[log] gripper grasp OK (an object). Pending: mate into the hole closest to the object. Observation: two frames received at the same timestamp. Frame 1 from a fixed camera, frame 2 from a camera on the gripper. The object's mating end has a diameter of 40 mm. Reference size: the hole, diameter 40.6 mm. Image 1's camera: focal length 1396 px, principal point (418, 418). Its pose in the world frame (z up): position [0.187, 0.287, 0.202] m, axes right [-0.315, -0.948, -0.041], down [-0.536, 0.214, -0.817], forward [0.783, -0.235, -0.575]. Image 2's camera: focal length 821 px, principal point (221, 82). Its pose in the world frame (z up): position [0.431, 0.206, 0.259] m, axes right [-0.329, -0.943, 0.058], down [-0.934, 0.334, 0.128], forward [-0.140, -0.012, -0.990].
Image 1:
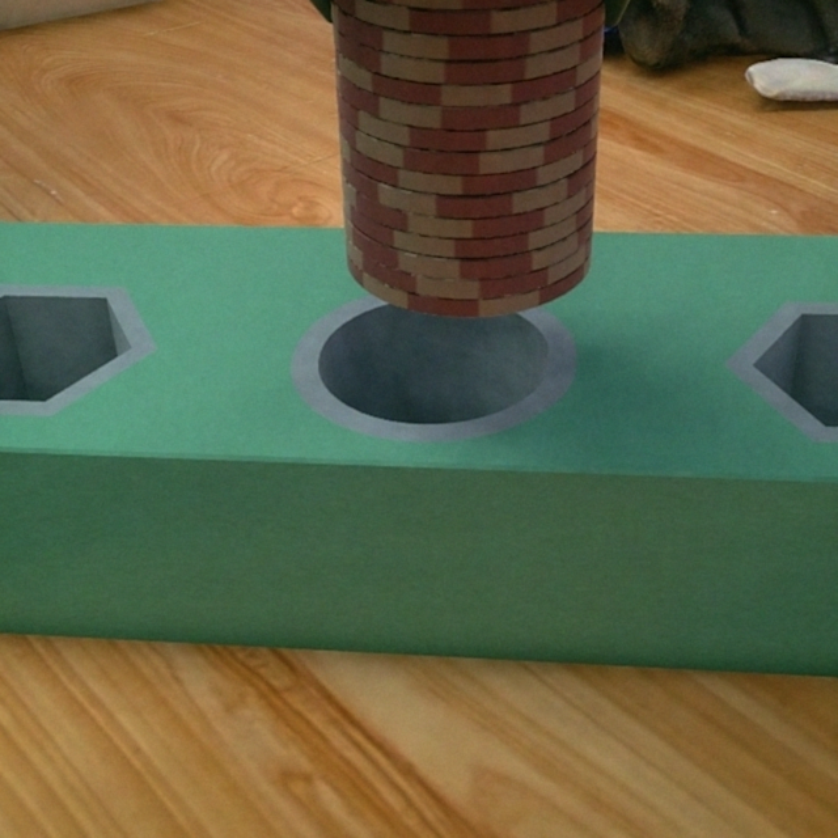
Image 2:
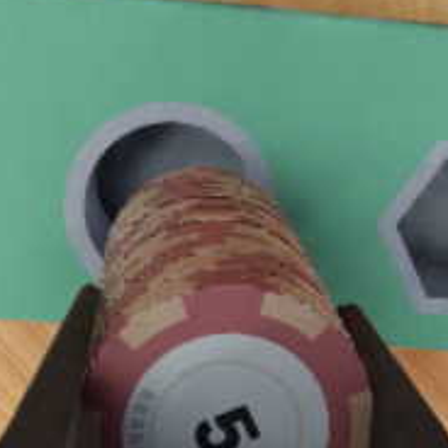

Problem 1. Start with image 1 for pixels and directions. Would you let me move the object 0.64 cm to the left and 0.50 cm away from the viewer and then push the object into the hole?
Yes. It's already straight, so go ahead.
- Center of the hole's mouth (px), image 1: (433, 356)
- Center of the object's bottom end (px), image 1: (469, 255)
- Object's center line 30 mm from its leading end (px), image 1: (468, 76)
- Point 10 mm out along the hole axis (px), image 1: (431, 306)
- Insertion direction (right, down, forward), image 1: [0.04, 0.82, 0.58]
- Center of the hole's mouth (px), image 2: (170, 206)
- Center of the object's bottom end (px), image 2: (200, 259)
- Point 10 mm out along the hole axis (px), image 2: (169, 219)
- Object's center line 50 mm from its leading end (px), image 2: (217, 372)
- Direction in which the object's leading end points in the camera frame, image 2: [-0.07, -0.12, 0.99]
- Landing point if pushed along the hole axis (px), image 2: (197, 226)
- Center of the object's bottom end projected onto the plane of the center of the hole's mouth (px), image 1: (471, 371)
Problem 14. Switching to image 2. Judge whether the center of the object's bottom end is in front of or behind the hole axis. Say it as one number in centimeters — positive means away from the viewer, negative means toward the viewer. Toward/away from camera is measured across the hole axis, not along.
0.52
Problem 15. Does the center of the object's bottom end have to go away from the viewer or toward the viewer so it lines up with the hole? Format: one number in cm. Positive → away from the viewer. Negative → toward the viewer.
-0.52
